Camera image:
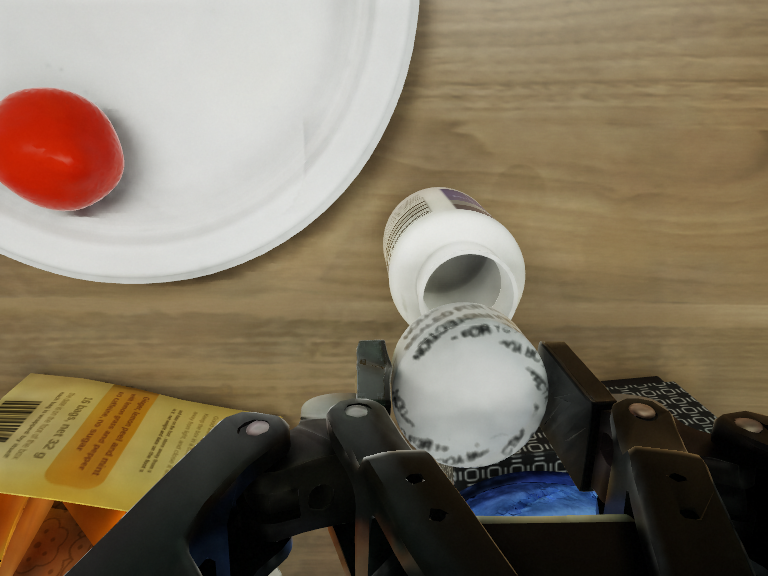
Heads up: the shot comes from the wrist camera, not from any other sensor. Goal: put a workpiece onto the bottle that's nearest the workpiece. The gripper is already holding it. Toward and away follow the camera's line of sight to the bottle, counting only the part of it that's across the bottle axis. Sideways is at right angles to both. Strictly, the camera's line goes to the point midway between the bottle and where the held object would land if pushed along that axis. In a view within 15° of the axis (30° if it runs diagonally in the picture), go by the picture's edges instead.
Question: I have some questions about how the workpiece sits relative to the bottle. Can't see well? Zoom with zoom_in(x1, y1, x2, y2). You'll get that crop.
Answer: zoom_in(300, 190, 590, 480)
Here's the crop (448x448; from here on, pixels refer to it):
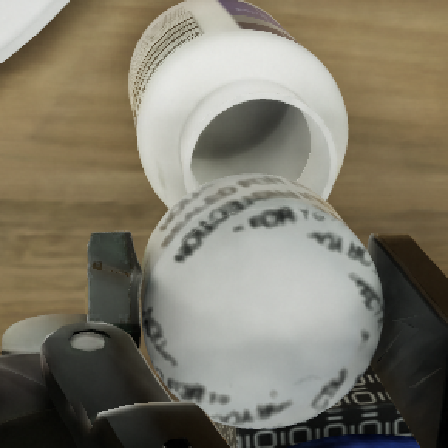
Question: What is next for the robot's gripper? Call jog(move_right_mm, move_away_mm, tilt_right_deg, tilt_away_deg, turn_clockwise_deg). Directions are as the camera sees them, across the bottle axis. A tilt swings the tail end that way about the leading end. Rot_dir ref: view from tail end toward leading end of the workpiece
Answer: jog(10.3, -6.4, -1, 1, 0)
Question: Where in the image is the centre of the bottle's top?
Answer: [260, 167]
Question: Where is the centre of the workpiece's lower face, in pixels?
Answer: [248, 277]
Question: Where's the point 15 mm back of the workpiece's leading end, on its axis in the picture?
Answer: [265, 314]
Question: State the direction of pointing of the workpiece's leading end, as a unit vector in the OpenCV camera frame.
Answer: [-0.06, -0.27, 0.96]
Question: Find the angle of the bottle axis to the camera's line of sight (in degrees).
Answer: 20°
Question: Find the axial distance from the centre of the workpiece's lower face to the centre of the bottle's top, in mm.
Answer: 29.5 mm
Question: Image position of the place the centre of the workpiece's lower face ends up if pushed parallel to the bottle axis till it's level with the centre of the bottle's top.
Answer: [225, 216]
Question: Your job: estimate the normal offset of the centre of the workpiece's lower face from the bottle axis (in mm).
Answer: 12.1 mm
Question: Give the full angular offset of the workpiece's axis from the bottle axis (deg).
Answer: 2°
